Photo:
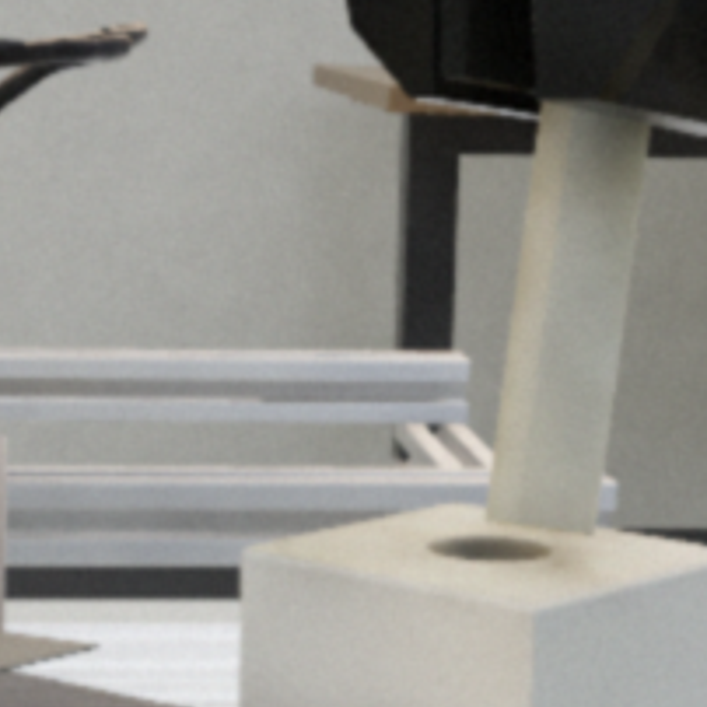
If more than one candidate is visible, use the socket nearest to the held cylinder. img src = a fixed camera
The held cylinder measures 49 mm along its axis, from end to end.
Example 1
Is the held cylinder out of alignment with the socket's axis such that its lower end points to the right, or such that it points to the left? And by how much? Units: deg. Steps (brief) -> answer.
Lower end at (539, 528)
30 mm back along its center line: (591, 150)
If it were straight, that would be at (555, 143)
The difference has a component of 37.4 px to the right
At about 12.91 px/mm, that's 37.4 / 12.91 = 2.9 mm
Its top leans asin(2.9 / 30) = 6° that way, so its lower end points to the left
Answer: left, 6 degrees
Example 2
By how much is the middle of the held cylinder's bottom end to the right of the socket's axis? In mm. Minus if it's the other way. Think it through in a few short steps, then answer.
Lower end at (539, 528), socket at (490, 547)
Gap along the axis ≈ 2.4 mm
Pushed straight in, it lands at (537, 557)
Its miss has a component of 47.8 px to the right
Scale that way ≈ 12.53 px/mm
Offset = 47.8 / 12.53 = 3.8 mm
Answer: 3.8
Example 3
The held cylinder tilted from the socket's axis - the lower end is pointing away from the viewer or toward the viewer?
toward
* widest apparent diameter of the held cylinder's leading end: 110 px
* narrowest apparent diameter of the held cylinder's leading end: 2 px
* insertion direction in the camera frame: [-0.02, 0.97, 0.23]
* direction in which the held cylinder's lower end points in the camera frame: [-0.13, 0.99, 0.03]
